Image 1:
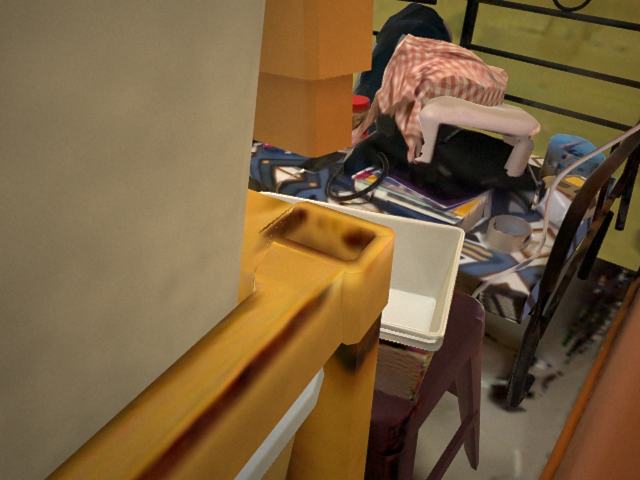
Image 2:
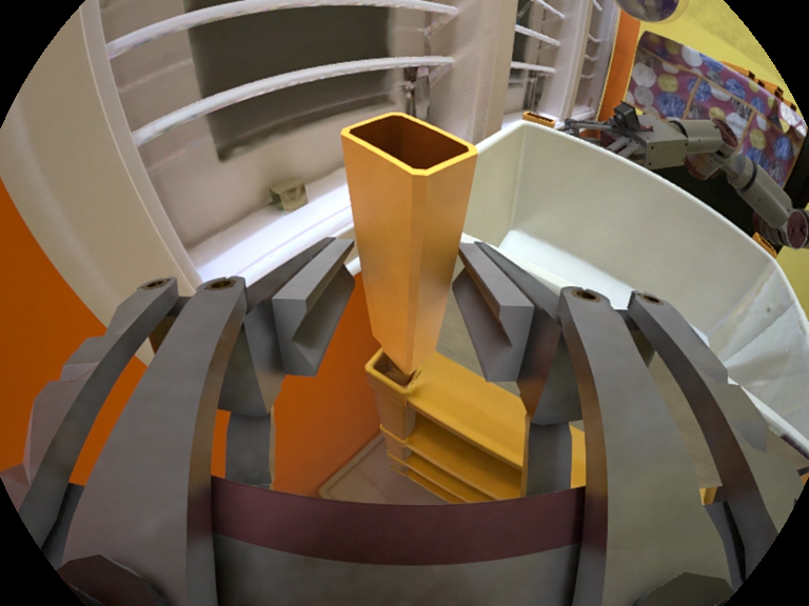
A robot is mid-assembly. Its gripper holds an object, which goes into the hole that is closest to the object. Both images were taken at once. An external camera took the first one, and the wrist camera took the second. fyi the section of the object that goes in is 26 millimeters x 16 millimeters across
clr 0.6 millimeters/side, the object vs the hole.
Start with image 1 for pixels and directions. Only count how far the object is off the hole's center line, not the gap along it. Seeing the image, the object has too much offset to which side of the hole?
The left
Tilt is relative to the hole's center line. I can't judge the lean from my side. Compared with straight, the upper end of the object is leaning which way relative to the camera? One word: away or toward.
away
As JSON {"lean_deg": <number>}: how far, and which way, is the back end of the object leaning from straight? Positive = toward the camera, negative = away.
{"lean_deg": -7.1}
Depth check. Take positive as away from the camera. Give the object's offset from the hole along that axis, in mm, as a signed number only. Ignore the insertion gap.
+4
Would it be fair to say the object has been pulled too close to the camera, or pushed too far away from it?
pushed
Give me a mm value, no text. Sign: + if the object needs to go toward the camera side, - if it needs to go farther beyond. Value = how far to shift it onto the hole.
4
